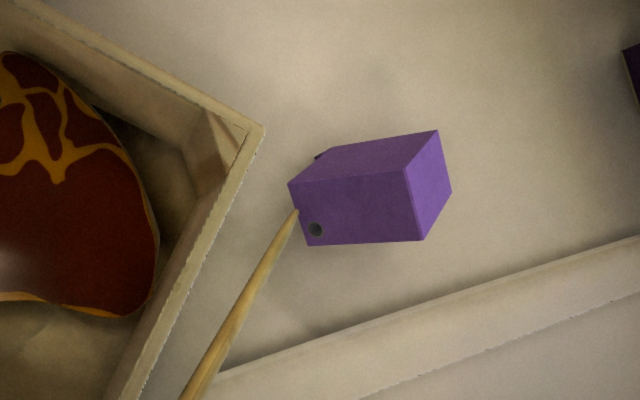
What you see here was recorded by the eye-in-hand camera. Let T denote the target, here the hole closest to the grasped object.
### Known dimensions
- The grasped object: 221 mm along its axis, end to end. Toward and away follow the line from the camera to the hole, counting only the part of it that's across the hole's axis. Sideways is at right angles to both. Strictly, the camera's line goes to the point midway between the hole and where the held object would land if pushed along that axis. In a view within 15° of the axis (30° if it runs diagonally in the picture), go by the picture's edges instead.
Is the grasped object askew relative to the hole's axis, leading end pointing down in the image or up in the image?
Up
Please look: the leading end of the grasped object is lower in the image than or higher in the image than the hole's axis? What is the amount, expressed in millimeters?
9 mm higher
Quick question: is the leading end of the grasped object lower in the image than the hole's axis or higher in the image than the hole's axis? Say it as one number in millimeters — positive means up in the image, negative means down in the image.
9
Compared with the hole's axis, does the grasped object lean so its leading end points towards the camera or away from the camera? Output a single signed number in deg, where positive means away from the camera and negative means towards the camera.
2
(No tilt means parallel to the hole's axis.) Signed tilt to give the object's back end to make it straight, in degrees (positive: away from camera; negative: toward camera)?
+2°
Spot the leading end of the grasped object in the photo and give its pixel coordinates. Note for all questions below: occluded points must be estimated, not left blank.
[296, 210]
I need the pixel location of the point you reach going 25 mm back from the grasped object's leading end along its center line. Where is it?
[271, 255]
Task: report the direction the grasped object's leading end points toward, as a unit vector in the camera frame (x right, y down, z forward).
[0.27, -0.53, 0.80]
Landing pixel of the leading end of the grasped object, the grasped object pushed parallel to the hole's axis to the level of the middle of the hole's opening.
[299, 208]
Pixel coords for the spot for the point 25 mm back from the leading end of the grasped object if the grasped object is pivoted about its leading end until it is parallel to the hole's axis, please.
[257, 246]
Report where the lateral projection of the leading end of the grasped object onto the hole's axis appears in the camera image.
[313, 232]
